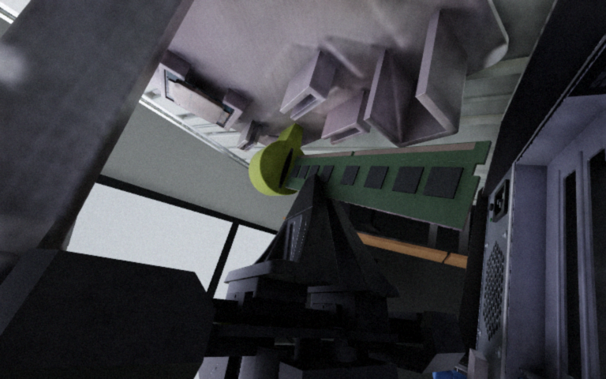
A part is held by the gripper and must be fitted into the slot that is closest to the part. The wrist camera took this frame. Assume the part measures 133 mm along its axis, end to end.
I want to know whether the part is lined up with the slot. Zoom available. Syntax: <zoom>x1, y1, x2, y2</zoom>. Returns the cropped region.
<zoom>270, 60, 430, 220</zoom>
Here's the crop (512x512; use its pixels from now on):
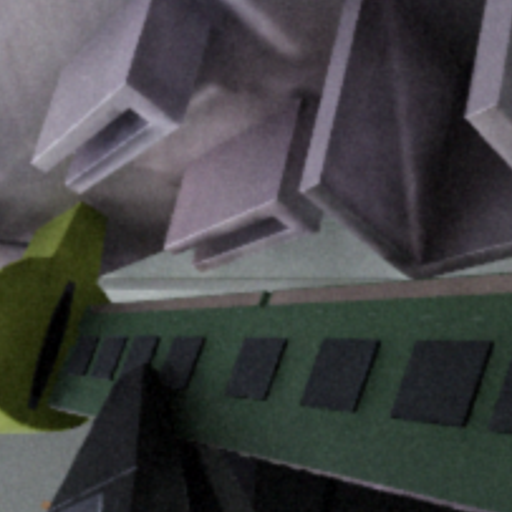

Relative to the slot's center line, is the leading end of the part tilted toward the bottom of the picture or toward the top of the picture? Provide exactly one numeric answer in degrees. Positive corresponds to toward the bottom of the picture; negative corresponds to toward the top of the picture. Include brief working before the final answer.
Leading end at (68, 356)
50 mm back along its center line: (172, 364)
If it were straight, that would be at (184, 327)
The difference has a component of 32.0 px toward the bottom of the picture
At about 4.83 px/mm, that's 32.0 / 4.83 = 6.6 mm
Its back end leans asin(6.6 / 50) = 8° that way, so its leading end points toward the top of the picture
Answer: -8

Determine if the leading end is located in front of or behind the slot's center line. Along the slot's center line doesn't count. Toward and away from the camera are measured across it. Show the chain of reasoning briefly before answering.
Leading end at (68, 356), slot at (51, 343)
Gap along the axis ≈ 4.8 mm
Pushed straight in, it lands at (60, 358)
Its miss has a component of 4.3 px away from the viewer
Scale that way ≈ 3.16 px/mm
Offset = 4.3 / 3.16 = 1.4 mm
Answer: Behind

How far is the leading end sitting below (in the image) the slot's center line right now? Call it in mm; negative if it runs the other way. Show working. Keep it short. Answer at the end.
Leading end at (68, 356), slot at (51, 343)
Gap along the axis ≈ 4.8 mm
Pushed straight in, it lands at (60, 358)
Its miss has a component of 16.2 px toward the bottom of the picture
Scale that way ≈ 3.62 px/mm
Offset = 16.2 / 3.62 = 4.5 mm
Answer: 4.5

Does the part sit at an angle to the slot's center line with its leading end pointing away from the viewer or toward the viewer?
Away

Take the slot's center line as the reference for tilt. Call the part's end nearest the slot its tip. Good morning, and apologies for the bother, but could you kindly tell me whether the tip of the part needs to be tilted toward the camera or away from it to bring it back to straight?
Toward
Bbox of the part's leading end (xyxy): [46, 305, 90, 408]
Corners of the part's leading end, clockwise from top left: (86, 305), (90, 307), (51, 408), (46, 406)
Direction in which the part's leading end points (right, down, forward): [-0.48, -0.11, 0.87]
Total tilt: 10°
